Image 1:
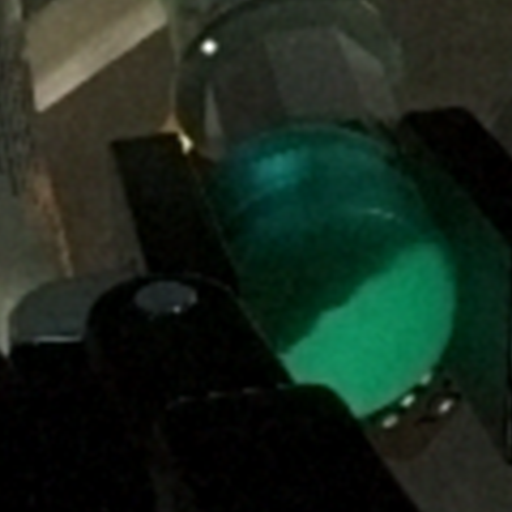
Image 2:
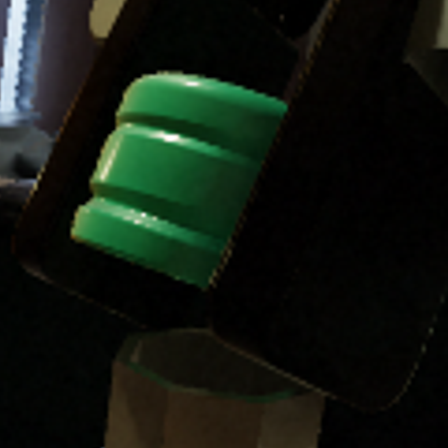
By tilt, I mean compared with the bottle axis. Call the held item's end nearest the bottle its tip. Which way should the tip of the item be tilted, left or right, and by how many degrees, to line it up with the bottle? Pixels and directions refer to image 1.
Right, 4 degrees
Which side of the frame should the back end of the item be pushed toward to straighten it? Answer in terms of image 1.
Left
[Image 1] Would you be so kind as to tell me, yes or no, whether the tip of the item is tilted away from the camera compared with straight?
Yes
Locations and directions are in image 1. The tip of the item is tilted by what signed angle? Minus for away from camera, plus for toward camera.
-18°
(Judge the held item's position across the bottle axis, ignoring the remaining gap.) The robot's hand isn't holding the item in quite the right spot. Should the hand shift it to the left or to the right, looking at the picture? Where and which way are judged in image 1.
It should shift it to the right.
